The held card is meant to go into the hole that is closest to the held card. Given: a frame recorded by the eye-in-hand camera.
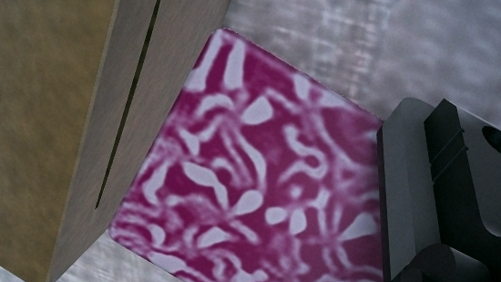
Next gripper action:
Tilt the held card's back end 12° towards the camera, pivoting on its leading end. Move the held card 0.0037 m up in the image and 0.0067 m away from the camera. Then slide it straight in.
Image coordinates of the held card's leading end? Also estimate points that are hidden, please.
x=153, y=141
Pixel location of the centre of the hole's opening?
x=128, y=104
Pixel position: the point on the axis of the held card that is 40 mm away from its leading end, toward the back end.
x=336, y=248
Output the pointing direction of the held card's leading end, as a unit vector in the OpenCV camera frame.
[-0.86, -0.51, -0.07]
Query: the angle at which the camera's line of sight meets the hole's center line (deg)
72°
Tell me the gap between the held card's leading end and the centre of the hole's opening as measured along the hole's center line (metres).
0.0099 m
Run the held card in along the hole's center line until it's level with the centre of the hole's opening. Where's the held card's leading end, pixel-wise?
x=109, y=115
